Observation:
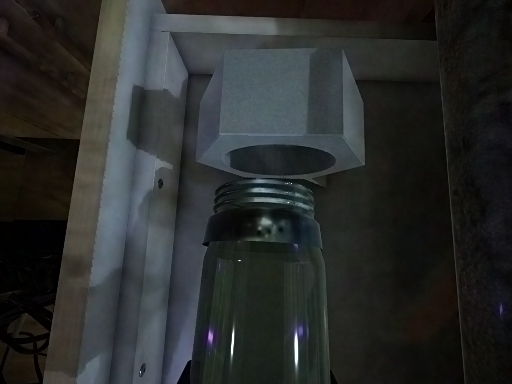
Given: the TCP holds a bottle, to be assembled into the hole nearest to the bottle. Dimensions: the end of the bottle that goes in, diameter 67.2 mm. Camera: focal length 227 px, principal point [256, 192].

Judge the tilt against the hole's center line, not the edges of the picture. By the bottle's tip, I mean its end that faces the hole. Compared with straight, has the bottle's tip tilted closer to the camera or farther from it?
Farther from the camera.
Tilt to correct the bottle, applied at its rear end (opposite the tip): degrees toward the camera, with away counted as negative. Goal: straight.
-11°
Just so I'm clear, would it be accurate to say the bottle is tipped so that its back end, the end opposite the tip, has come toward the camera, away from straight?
Yes
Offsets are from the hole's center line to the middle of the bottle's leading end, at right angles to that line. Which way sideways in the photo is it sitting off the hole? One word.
left
